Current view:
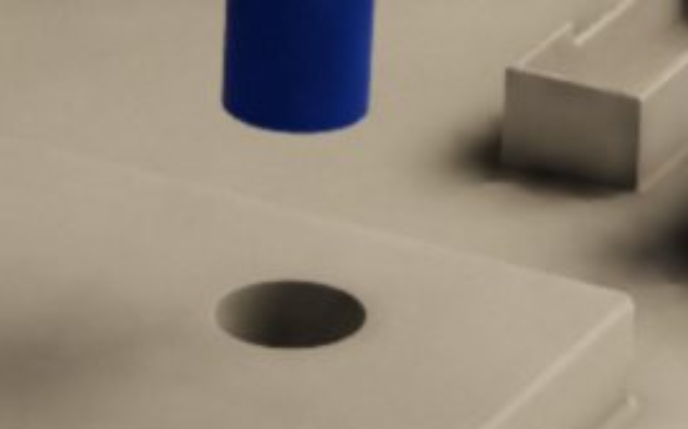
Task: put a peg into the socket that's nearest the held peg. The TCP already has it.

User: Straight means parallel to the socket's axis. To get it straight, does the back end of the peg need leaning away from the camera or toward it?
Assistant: Toward the camera

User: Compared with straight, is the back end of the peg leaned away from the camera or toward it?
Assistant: Away from the camera

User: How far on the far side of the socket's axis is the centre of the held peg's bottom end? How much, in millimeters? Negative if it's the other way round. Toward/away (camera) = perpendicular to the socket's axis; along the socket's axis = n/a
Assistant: 2.6

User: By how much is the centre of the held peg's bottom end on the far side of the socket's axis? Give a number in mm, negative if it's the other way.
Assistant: 2.6
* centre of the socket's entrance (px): x=289, y=313
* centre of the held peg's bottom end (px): x=295, y=108
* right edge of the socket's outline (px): x=365, y=314
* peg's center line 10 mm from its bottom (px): x=299, y=23
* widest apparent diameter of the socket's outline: 151 px
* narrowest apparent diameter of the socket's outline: 67 px
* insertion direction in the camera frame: [-0.01, 0.88, 0.47]
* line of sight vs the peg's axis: 69 degrees
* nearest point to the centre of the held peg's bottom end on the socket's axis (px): x=293, y=118
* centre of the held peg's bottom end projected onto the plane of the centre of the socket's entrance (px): x=290, y=302
